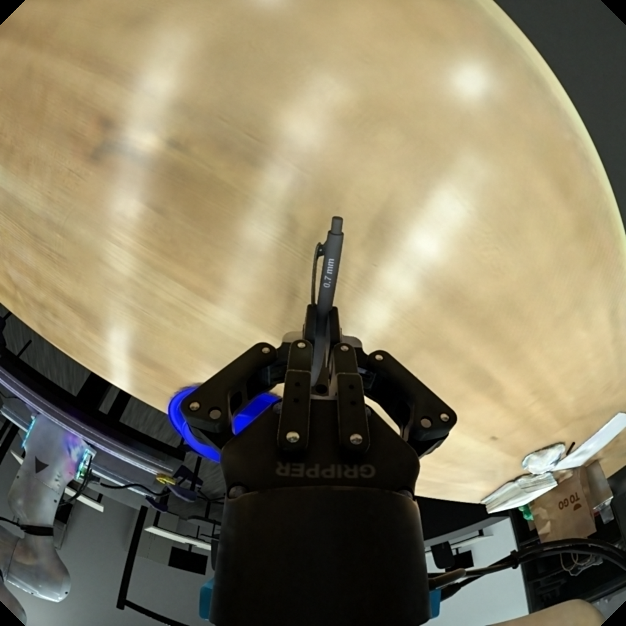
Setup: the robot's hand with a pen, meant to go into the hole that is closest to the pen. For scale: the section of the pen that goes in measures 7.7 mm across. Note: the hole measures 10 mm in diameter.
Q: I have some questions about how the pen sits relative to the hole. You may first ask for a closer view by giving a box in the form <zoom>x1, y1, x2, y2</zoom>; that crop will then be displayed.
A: <zoom>260, 320, 360, 420</zoom>
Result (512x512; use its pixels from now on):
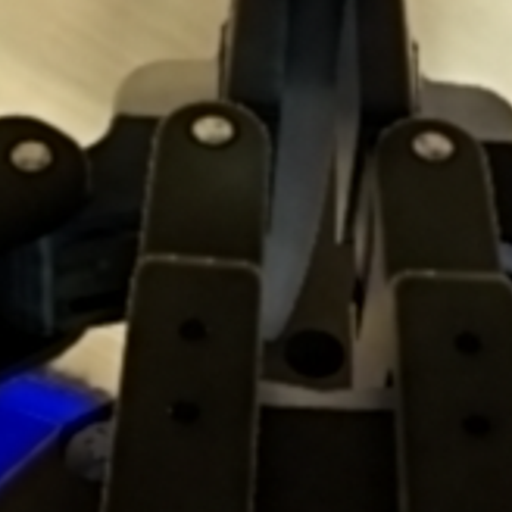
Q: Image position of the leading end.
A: [267, 330]
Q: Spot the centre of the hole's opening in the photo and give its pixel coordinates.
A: [314, 353]
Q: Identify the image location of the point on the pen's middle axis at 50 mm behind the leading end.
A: [300, 96]
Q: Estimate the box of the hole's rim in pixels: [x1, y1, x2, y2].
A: [283, 329, 345, 377]
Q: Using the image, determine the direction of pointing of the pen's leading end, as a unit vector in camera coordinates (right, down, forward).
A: [-0.09, 0.81, 0.58]
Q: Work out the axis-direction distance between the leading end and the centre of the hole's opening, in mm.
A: 0 mm
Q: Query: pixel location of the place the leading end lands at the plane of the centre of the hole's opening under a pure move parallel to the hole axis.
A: [267, 332]
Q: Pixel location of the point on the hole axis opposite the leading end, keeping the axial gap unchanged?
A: [314, 351]
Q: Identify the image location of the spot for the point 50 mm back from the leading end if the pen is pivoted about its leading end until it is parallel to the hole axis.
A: [299, 98]
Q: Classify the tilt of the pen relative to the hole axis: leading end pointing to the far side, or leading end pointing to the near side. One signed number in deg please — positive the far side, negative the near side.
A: 0
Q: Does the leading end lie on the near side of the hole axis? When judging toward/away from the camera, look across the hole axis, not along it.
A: no
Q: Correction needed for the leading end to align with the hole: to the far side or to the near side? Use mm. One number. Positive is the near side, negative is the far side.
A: 3
